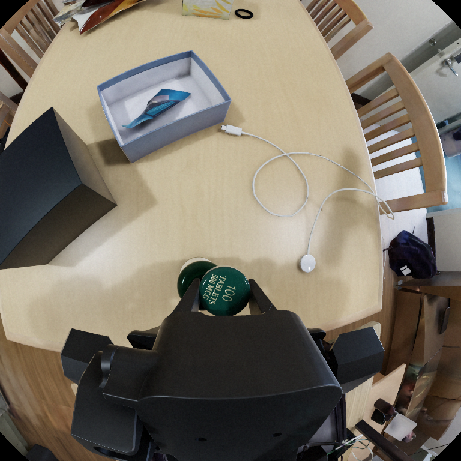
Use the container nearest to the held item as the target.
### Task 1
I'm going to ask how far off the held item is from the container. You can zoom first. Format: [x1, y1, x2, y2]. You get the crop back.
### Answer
[180, 230, 300, 350]
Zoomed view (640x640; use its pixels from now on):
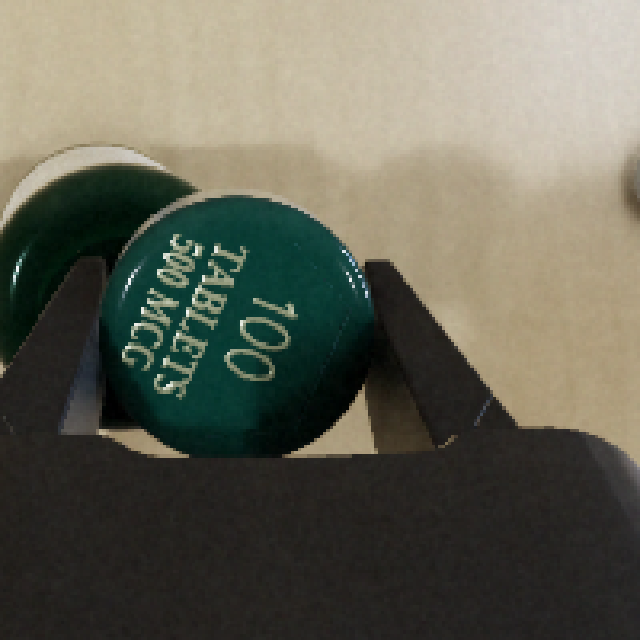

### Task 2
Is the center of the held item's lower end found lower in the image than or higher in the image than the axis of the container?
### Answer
Higher

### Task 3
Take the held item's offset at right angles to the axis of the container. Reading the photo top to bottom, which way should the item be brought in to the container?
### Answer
Toward the bottom

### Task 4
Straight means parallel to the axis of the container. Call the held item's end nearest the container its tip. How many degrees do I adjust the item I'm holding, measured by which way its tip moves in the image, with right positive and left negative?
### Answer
-8°

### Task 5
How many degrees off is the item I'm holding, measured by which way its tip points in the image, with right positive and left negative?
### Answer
8°

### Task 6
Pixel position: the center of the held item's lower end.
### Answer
[233, 311]

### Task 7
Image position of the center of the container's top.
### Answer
[133, 330]

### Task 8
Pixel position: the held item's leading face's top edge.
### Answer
[233, 186]

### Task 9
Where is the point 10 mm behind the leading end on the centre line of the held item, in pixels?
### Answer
[235, 324]

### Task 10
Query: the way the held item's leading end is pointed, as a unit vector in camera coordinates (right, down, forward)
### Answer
[-0.07, 0.07, 1.00]

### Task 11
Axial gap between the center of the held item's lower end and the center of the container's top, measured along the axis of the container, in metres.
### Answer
Can't tell exactly from nearly end-on: roughly 0.0000 to 0.0100 m. A look from the side would settle it.

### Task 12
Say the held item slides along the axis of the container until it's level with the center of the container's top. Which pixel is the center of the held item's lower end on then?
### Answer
[226, 303]

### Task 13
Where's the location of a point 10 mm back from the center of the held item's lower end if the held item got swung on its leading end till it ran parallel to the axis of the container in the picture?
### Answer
[245, 324]
